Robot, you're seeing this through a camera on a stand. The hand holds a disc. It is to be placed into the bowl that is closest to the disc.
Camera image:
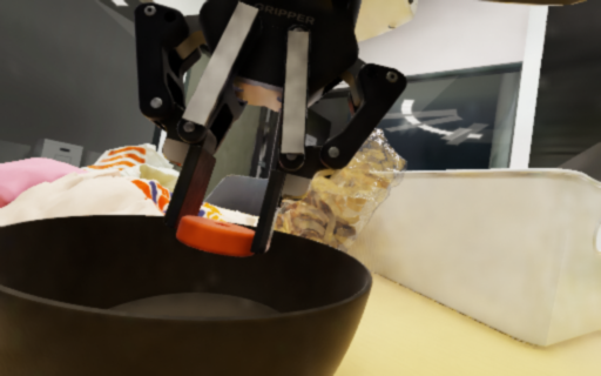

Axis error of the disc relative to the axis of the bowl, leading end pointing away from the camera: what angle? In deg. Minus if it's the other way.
-2
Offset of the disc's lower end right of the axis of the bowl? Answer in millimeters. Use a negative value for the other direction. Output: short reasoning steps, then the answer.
Leading end at (216, 245), bowl at (214, 241)
Gap along the axis ≈ 2.5 mm
Pushed straight in, it lands at (215, 251)
Its miss has a component of 2.8 px right
Scale that way ≈ 2.05 px/mm
Offset = 2.8 / 2.05 = 1.4 mm
Answer: +1.4
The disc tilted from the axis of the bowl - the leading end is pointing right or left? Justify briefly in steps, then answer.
Leading end at (216, 245)
10 mm back along its center line: (222, 224)
If it were straight, that would be at (220, 224)
The difference has a component of 2.5 px right
At about 2.2 px/mm, that's 2.5 / 2.2 = 1.1 mm
Its rear end leans asin(1.1 / 10) = 6° that way, so its leading end points left
Answer: Left
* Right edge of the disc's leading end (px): (254, 253)
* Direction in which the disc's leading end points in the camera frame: [-0.26, 0.96, -0.11]
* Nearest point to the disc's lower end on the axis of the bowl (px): (215, 236)
